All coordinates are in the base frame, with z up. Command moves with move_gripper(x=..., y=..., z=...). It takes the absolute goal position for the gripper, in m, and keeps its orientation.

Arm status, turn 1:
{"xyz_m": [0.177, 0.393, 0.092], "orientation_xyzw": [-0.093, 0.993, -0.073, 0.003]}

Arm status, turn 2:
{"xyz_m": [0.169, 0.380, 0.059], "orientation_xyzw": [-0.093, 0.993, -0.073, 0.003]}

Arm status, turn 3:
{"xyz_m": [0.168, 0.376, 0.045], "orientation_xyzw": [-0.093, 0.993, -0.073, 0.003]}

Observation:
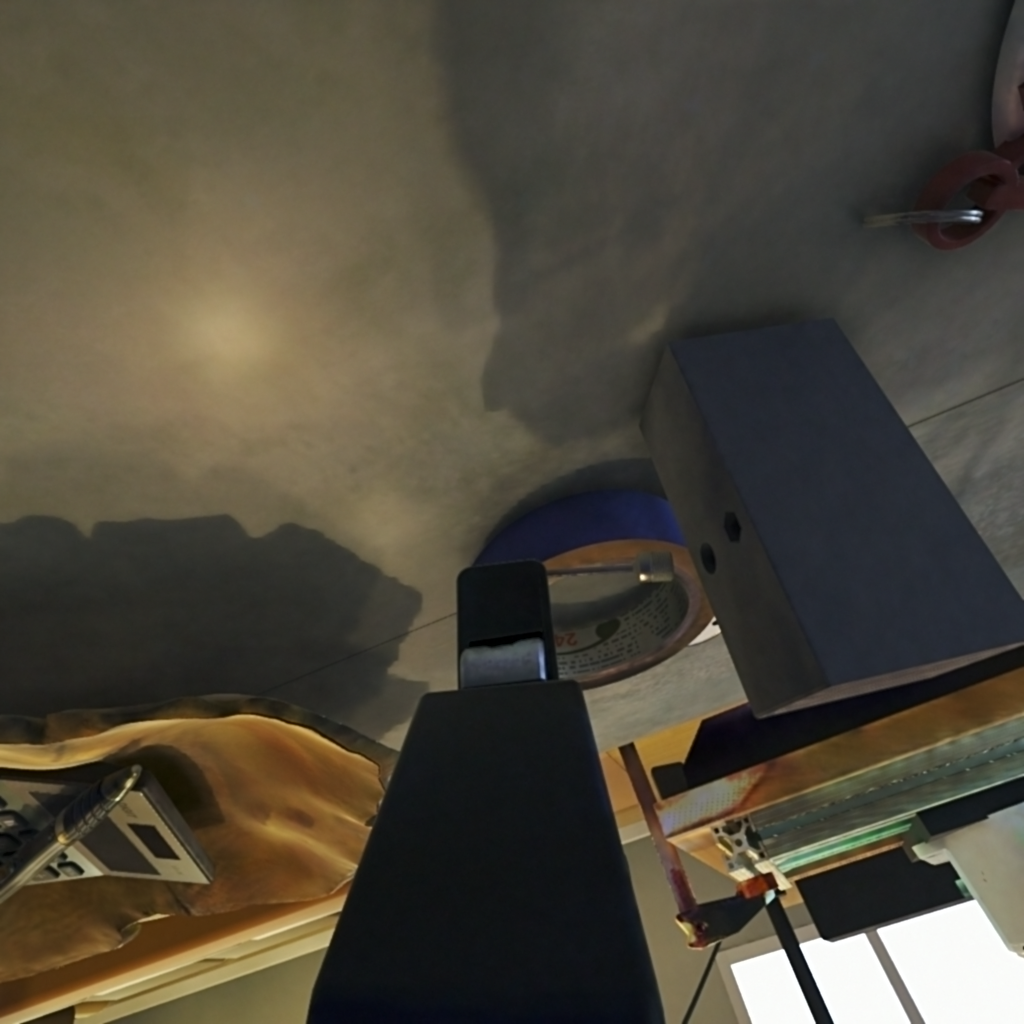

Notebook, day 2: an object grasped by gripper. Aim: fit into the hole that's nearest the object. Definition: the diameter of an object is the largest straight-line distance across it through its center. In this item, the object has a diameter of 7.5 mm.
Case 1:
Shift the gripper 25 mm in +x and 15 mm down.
move_gripper(x=0.193, y=0.376, z=0.030)
